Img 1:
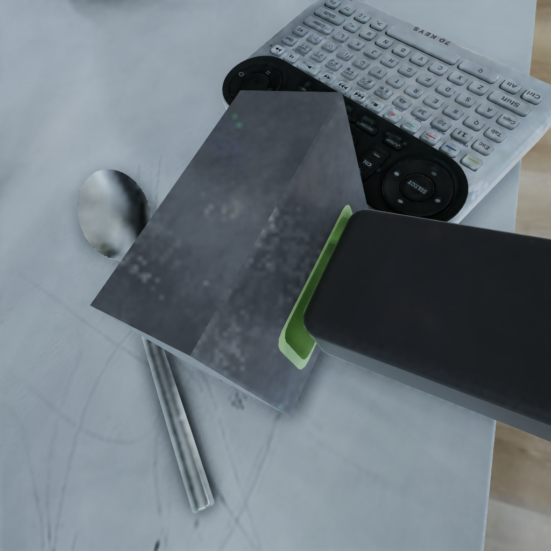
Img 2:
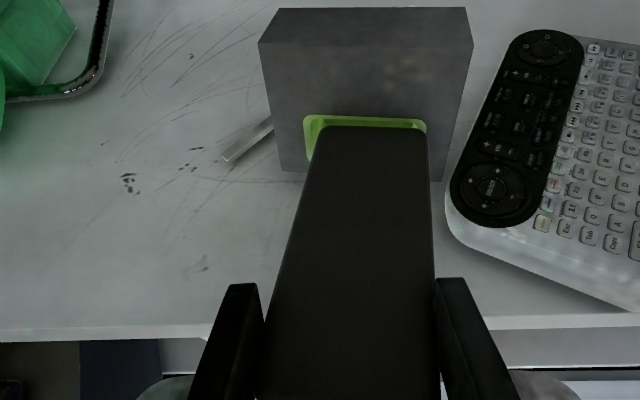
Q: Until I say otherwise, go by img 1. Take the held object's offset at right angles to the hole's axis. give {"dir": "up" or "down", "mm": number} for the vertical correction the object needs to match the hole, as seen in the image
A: {"dir": "down", "mm": 4.0}

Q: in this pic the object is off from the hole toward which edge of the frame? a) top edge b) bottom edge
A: a

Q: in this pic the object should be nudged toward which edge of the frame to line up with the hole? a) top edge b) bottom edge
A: b

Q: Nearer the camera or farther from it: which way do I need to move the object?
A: Nearer the camera.
